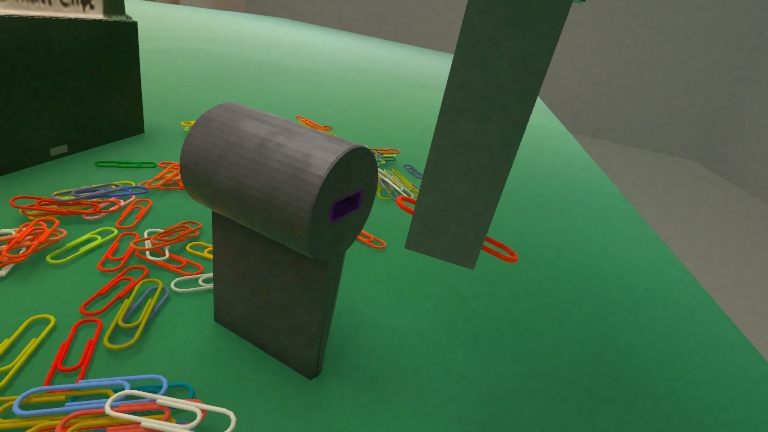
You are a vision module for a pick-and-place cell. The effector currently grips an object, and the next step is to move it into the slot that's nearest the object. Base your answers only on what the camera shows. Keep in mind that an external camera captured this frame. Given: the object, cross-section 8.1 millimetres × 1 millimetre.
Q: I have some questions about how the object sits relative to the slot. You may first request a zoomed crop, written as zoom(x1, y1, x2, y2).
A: zoom(260, 60, 520, 320)
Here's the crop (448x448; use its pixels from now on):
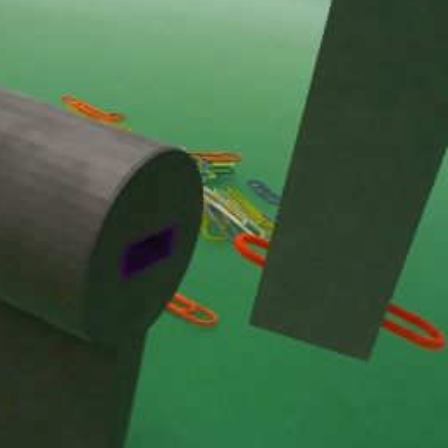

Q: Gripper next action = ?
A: Swing the object's rear end 5° toward the top of the picture and 18° to the near side, pivoting on its leading end. Roll it 6° counterclockwise, as seen from its rear end. Shift the object 5.5 mm toward the bottom of the picture and 7.6 mm to the far side. Then slide it straight in.

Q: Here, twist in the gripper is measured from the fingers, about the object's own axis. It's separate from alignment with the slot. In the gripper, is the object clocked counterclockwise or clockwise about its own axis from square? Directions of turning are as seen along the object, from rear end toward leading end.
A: Clockwise
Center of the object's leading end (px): (233, 238)
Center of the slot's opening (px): (149, 250)
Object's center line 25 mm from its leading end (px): (424, 331)
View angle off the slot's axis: 63°
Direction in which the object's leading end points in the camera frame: [-0.89, -0.44, 0.06]
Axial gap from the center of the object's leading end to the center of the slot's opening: 13.6 mm
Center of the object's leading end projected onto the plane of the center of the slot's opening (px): (139, 202)
